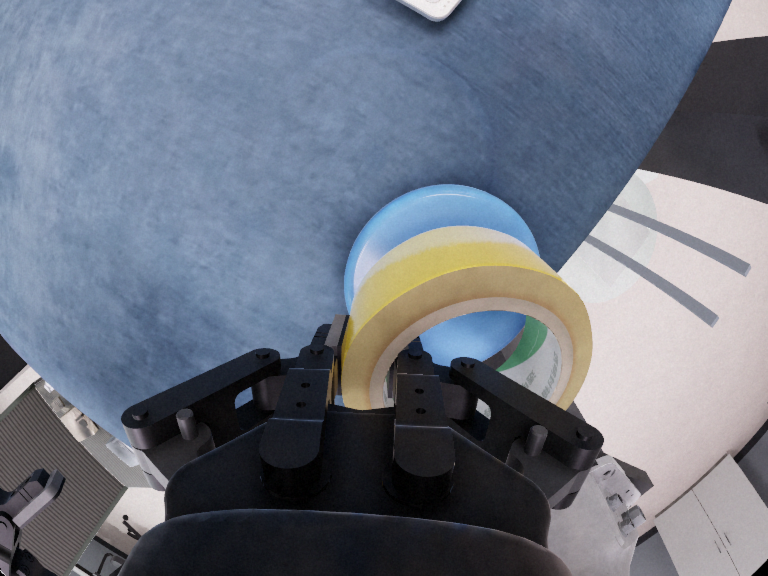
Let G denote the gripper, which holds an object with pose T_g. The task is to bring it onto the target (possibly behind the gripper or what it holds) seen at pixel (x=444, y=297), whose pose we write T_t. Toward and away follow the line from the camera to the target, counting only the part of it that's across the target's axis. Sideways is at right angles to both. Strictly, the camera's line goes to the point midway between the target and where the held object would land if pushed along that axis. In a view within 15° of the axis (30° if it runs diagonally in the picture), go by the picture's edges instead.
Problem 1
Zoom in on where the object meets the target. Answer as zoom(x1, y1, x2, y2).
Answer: zoom(310, 160, 580, 430)
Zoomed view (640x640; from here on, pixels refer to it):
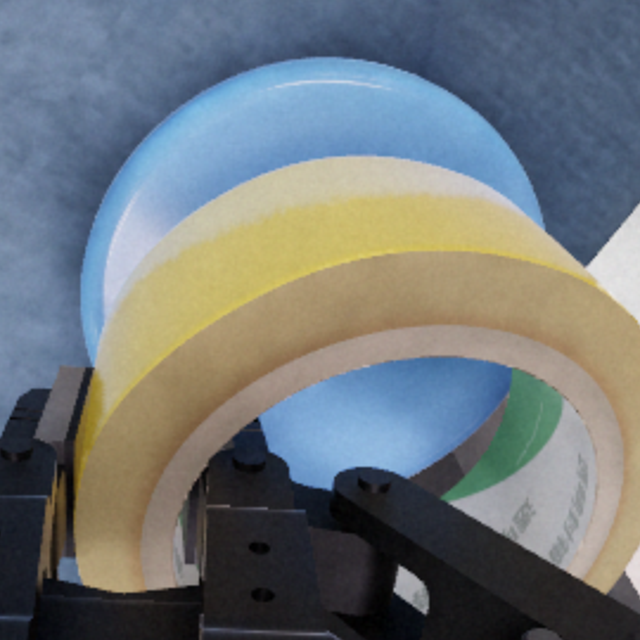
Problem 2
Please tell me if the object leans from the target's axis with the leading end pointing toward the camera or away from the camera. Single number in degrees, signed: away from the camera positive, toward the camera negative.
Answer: -3
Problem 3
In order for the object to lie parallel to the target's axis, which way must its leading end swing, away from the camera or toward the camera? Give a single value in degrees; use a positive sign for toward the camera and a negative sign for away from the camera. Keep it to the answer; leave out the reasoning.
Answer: -3
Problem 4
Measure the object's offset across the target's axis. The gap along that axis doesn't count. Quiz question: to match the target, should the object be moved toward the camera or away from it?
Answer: Toward it
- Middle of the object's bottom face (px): (345, 395)
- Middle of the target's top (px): (319, 326)
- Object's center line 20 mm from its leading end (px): (363, 449)
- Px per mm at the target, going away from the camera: 4.1
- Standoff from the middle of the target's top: 6.3 mm
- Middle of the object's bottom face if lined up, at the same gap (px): (324, 339)
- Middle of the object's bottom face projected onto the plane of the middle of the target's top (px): (340, 381)
